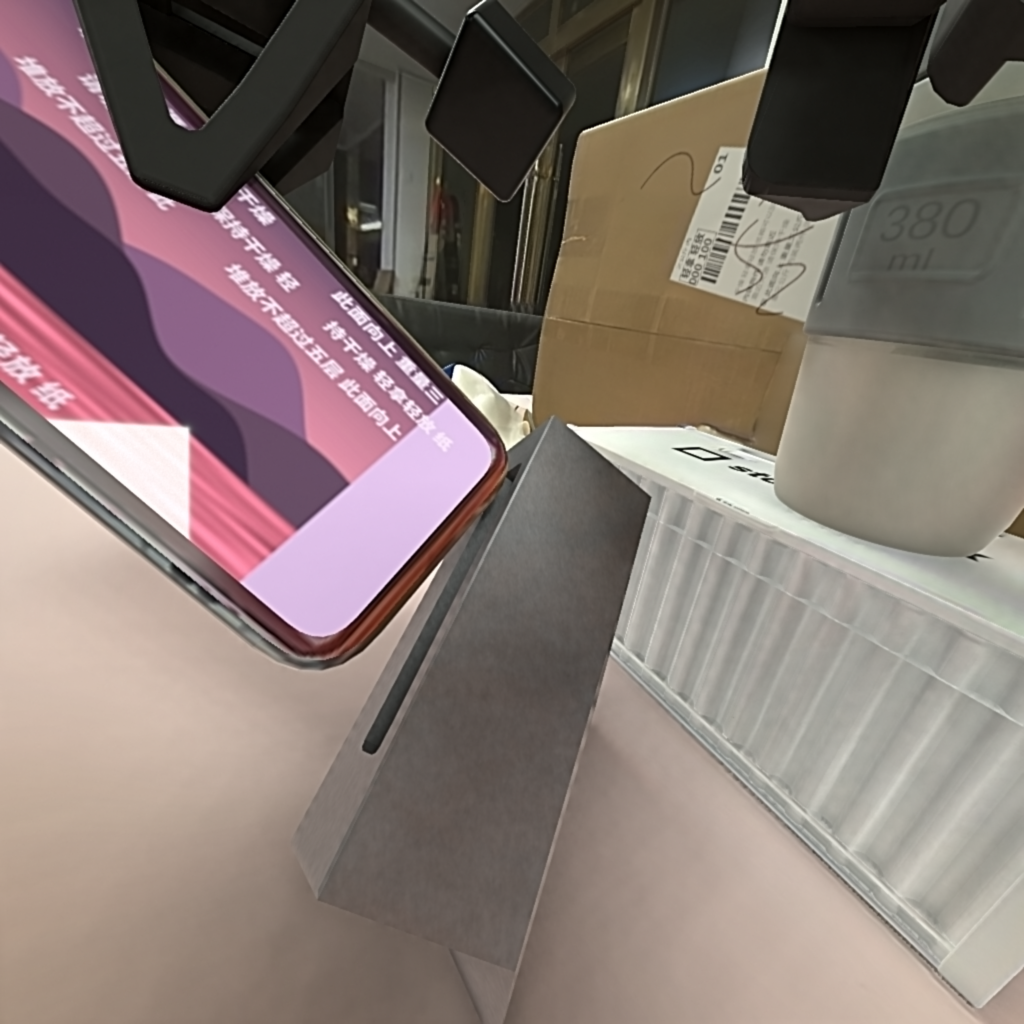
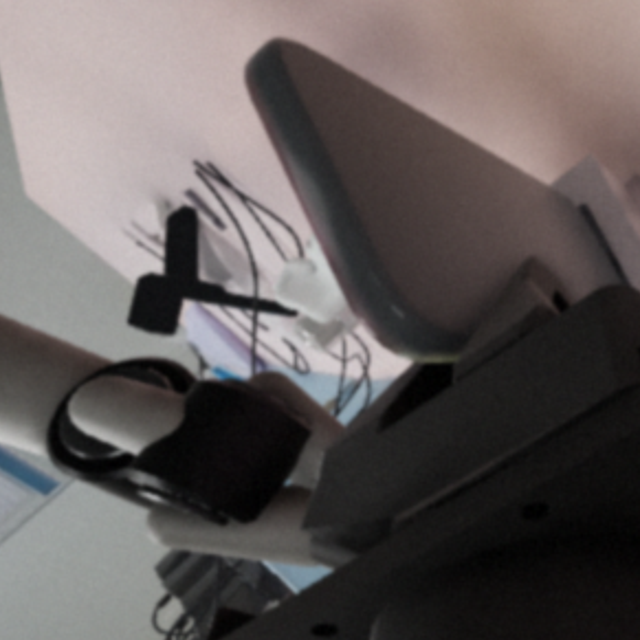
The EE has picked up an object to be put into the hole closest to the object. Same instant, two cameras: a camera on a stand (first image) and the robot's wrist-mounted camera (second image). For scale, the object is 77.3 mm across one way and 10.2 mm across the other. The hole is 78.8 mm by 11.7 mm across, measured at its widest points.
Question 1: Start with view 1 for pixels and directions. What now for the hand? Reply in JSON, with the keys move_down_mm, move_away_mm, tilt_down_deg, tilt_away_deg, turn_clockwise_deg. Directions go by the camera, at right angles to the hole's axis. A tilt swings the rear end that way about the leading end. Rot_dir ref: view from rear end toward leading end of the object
{"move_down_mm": 2.7, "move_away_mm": -0.5, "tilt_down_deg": 10, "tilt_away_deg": -3, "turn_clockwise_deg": -1}
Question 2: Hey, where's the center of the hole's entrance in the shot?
[453, 584]
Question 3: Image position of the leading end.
[438, 561]
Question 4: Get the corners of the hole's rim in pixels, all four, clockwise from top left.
[503, 474], [524, 459], [375, 756], [359, 749]
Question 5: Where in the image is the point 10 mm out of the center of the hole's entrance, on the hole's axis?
[419, 562]
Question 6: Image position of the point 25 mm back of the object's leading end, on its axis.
[361, 487]
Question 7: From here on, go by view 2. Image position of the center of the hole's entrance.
[610, 272]
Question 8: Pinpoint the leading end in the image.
[606, 274]
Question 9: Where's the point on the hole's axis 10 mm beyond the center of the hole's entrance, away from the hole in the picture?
[601, 266]
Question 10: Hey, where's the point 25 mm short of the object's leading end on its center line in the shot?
[585, 267]
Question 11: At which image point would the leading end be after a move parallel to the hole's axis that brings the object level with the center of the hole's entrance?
[611, 278]
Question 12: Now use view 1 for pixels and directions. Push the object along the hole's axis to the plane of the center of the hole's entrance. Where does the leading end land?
[459, 574]
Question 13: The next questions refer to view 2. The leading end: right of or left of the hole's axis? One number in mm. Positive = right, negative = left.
0.8
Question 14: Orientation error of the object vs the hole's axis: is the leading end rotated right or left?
left
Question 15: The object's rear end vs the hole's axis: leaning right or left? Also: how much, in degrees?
4° right
